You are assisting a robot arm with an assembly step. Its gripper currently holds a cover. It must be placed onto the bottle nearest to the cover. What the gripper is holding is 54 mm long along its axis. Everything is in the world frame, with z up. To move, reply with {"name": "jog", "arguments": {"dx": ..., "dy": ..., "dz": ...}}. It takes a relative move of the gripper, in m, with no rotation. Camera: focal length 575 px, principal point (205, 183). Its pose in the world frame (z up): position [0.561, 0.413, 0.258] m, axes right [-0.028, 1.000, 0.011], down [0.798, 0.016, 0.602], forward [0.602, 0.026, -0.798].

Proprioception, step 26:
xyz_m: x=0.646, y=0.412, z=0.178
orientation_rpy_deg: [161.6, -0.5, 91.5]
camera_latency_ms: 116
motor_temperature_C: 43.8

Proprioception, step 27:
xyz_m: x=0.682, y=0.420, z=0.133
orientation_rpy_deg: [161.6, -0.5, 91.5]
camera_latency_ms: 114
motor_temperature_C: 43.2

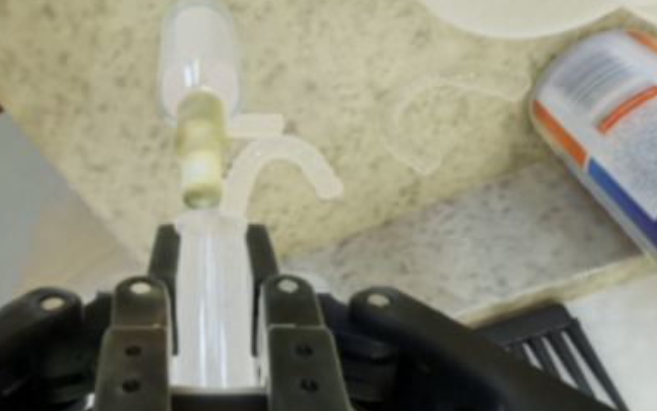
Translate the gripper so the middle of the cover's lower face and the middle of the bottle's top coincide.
{"name": "jog", "arguments": {"dx": -0.005, "dy": -0.003, "dz": -0.005}}

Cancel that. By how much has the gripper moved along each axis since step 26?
x=0.036, y=0.008, z=-0.045
